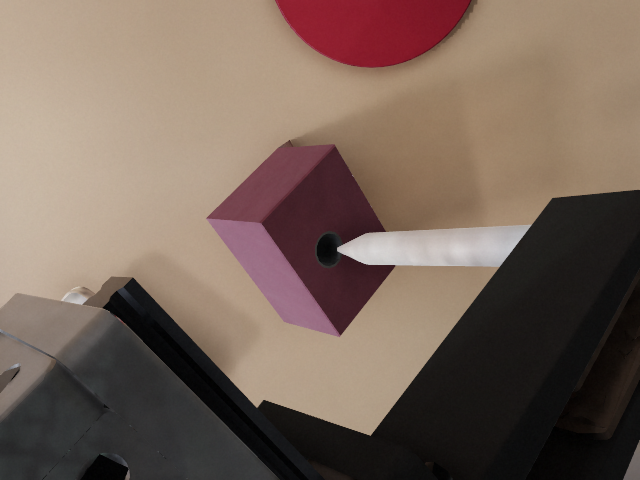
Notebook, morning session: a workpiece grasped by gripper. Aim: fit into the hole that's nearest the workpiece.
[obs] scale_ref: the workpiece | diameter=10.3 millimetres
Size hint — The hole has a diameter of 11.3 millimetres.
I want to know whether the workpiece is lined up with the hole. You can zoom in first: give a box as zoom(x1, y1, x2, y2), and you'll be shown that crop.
zoom(300, 190, 440, 330)
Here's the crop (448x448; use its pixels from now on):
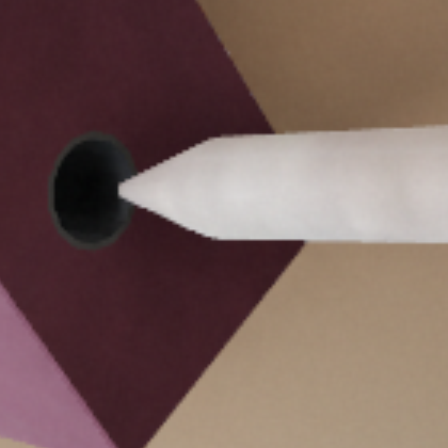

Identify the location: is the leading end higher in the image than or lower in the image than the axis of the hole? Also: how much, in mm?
higher, 0.4 mm

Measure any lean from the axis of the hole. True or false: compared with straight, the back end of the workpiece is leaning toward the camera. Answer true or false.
true

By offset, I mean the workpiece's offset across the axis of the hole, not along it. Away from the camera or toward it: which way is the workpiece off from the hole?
away

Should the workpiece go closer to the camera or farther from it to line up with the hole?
Closer

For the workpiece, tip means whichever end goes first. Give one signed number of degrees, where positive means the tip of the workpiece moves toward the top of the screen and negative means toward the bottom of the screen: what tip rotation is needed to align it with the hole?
4

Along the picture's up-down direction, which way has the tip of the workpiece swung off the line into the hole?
Downward
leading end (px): [121, 190]
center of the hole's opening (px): [93, 191]
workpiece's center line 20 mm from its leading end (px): [239, 188]
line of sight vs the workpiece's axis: 36°
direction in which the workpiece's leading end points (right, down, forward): [-0.56, 0.02, 0.83]
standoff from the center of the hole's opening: 0.9 mm
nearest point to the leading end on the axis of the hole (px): [99, 191]
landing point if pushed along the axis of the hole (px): [115, 189]
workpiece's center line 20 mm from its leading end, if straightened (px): [253, 205]
